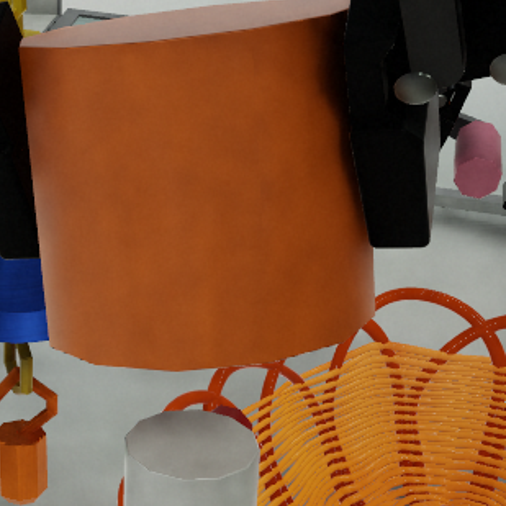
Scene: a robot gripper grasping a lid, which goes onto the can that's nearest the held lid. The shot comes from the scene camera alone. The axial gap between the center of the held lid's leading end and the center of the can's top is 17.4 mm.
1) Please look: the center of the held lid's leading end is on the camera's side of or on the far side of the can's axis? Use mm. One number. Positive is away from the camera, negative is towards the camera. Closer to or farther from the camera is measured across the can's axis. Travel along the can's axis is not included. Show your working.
Leading end at (205, 321), can at (191, 442)
Gap along the axis ≈ 17.4 mm
Pushed straight on, it lands at (201, 430)
Its miss has a component of 12.6 px away from the camera
Scale that way ≈ 3.8 px/mm
Offset = 12.6 / 3.8 = 3.3 mm
Answer: 3.3
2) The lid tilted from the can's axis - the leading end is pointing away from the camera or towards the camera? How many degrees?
towards, 11°
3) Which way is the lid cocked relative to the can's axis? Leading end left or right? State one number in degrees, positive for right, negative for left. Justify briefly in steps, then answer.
Leading end at (205, 321)
30 mm back along its center line: (189, 99)
If it were straight, that would be at (214, 108)
The difference has a component of 25.1 px left
At about 8.06 px/mm, that's 25.1 / 8.06 = 3.1 mm
Its tail end leans asin(3.1 / 30) = 6° that way, so its leading end points right
Answer: 6
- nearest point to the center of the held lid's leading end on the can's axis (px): (195, 332)
